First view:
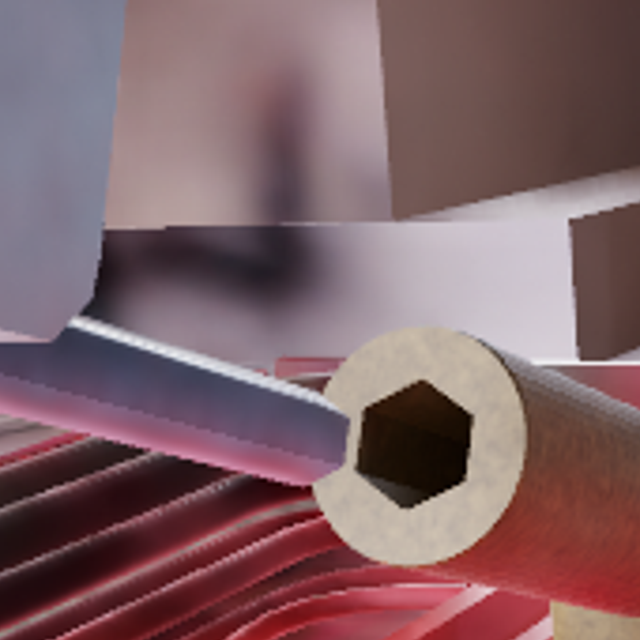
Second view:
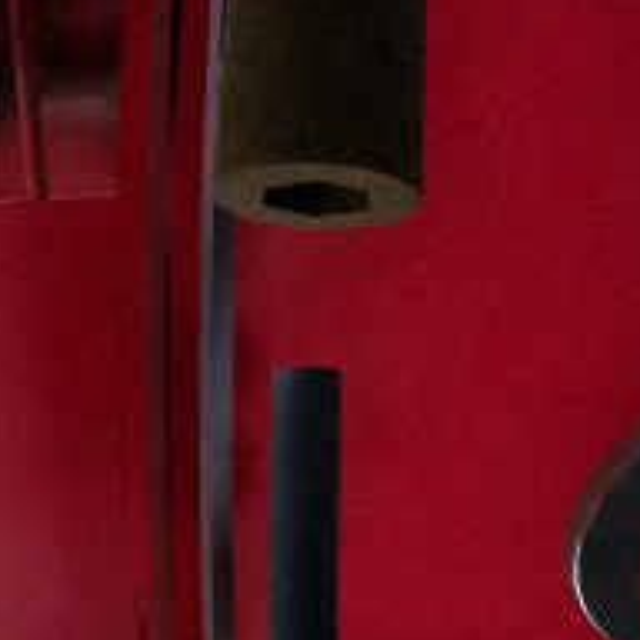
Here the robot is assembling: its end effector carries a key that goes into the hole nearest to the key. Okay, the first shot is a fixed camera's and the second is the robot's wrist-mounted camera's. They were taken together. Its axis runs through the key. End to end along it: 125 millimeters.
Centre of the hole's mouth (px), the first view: (413, 444)
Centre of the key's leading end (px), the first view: (310, 439)
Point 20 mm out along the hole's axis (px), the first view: (268, 396)
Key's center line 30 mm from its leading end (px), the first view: (41, 361)
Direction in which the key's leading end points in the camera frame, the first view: [0.52, 0.19, 0.84]
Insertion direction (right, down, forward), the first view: [0.54, 0.20, 0.82]
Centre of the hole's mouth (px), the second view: (316, 199)
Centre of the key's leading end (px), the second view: (307, 371)
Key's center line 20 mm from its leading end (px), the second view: (306, 620)
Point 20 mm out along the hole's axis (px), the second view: (307, 446)
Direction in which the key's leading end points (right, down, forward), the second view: [0.00, -1.00, 0.06]
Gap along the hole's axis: 13.9 mm
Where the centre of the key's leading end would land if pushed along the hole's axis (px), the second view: (314, 206)
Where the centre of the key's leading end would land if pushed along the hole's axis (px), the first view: (407, 469)

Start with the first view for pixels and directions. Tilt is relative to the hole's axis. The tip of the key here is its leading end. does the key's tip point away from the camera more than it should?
yes

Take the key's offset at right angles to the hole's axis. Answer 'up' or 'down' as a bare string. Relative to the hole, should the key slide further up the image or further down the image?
up

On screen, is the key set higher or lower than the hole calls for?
lower
